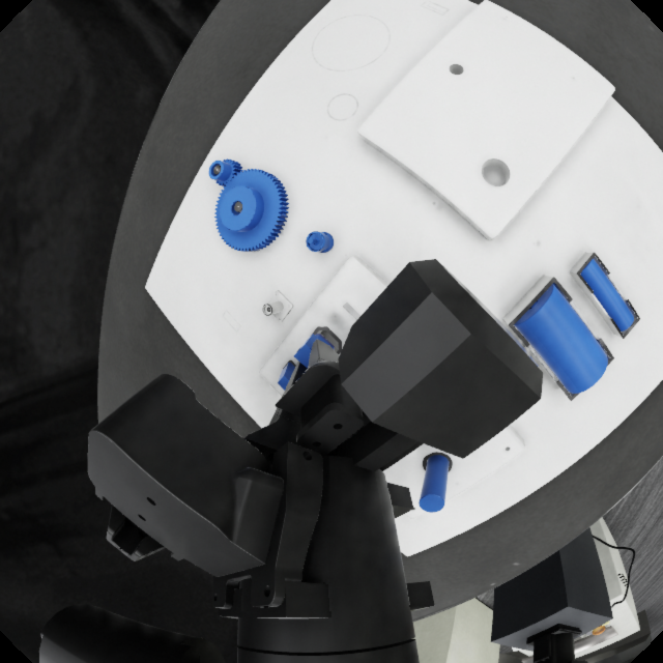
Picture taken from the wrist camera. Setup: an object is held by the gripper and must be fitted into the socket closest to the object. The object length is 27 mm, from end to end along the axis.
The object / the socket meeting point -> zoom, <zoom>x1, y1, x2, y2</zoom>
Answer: <zoom>280, 290, 390, 400</zoom>
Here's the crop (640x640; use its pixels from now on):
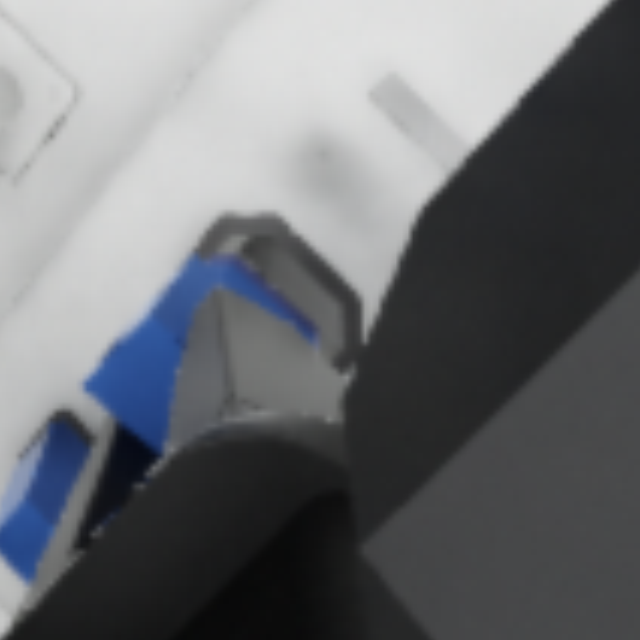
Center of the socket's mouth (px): (279, 299)
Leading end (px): (256, 313)
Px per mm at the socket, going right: 8.1
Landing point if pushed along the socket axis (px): (267, 306)
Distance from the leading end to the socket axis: 1.8 mm
